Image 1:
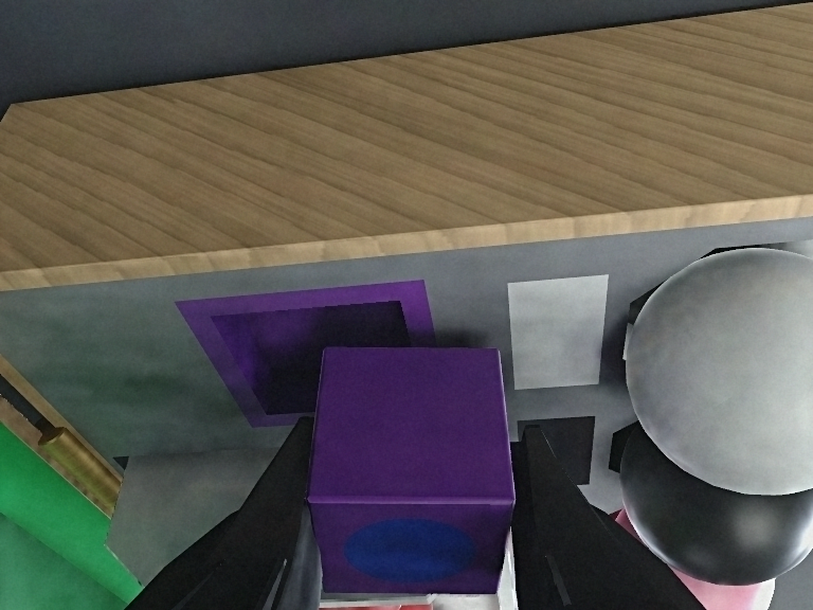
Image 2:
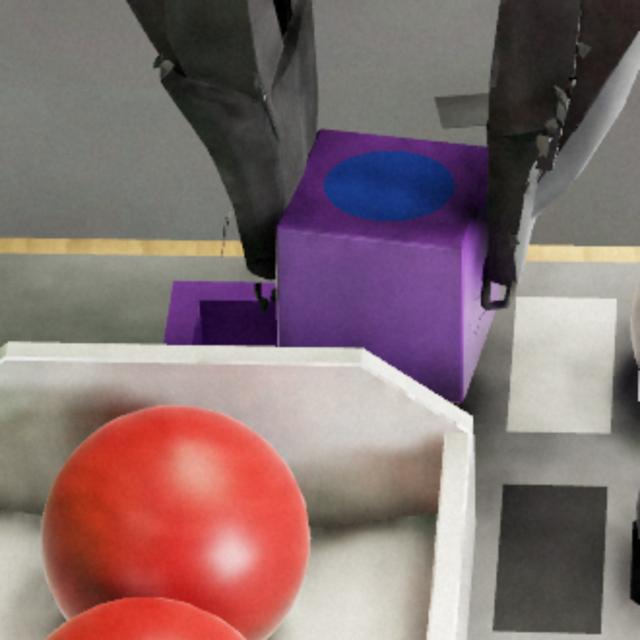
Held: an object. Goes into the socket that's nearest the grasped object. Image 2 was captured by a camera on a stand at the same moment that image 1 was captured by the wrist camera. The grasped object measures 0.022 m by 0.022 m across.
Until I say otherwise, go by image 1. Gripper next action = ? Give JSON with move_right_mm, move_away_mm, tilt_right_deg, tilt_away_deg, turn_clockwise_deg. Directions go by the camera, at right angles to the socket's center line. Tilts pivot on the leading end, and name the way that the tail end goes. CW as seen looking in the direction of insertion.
{"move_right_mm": -11.9, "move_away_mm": 1.1, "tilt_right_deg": 0, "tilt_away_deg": 7, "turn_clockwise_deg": -7}

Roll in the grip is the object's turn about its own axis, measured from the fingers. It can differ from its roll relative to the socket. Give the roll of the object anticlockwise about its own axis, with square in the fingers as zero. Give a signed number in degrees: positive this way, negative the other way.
0
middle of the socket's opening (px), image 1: (326,363)
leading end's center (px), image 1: (411,399)
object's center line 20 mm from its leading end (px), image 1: (410,536)
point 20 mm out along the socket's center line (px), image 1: (312,497)
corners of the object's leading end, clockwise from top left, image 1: (323,343), (499,344), (486,448), (335,447)
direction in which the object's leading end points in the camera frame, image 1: [0.01, -0.69, 0.72]
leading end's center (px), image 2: (389,342)
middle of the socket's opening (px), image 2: (293,369)
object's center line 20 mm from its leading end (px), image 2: (389,200)
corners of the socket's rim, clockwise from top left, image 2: (199,298), (407,304), (390,444), (175,436)
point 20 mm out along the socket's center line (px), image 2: (284,241)
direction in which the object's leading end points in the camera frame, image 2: [0.05, 0.80, 0.59]
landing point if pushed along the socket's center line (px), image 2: (391,380)
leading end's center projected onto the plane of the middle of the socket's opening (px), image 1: (411,363)

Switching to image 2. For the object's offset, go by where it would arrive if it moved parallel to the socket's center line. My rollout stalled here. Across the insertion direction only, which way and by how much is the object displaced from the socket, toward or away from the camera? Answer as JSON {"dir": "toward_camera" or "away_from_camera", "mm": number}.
{"dir": "toward_camera", "mm": 2.8}

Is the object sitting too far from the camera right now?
No

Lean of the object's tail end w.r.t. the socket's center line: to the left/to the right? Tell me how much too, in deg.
right, 2 deg

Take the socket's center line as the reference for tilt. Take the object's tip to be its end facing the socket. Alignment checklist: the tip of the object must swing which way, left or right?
right
